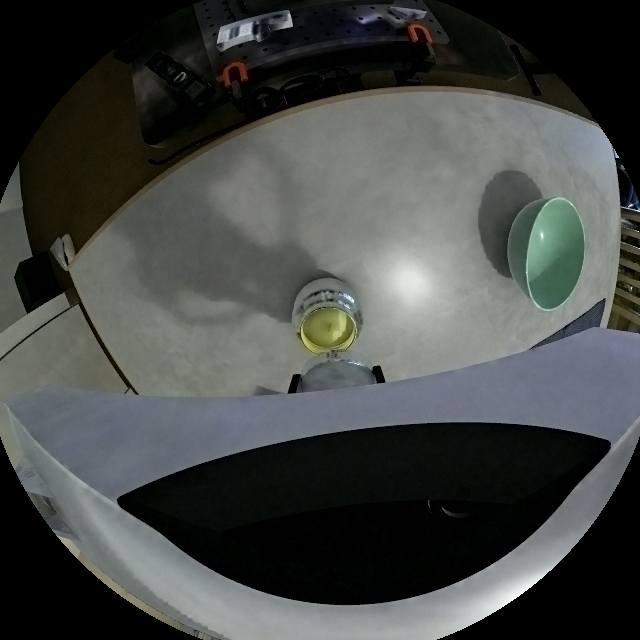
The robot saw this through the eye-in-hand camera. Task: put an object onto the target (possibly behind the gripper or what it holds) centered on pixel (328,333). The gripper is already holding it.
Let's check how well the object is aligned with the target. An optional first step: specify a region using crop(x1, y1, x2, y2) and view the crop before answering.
crop(260, 300, 420, 460)
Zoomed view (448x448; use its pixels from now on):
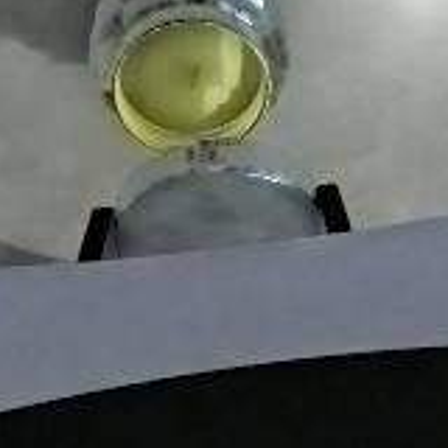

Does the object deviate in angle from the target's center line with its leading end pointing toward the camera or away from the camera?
toward

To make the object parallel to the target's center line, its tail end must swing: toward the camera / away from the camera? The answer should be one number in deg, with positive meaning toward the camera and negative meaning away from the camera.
11

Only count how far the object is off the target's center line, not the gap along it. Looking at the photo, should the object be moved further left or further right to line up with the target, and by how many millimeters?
Further left, 6 mm

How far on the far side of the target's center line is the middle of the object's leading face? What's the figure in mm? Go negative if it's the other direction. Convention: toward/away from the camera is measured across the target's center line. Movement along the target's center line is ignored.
15

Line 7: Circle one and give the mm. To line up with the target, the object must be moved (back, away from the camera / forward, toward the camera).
Forward, toward the camera, 15 mm

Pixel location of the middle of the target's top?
(191, 92)

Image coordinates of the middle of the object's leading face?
(217, 209)

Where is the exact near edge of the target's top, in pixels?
(186, 18)

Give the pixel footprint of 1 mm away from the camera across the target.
2.4

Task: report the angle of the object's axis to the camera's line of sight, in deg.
51°

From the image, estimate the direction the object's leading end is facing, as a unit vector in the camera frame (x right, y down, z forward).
[0.01, -0.61, 0.79]

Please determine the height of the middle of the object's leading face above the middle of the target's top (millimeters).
48 mm

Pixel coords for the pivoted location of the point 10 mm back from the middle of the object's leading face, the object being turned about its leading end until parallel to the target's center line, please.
(219, 230)

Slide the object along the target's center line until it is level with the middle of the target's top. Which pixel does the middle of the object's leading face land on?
(211, 127)
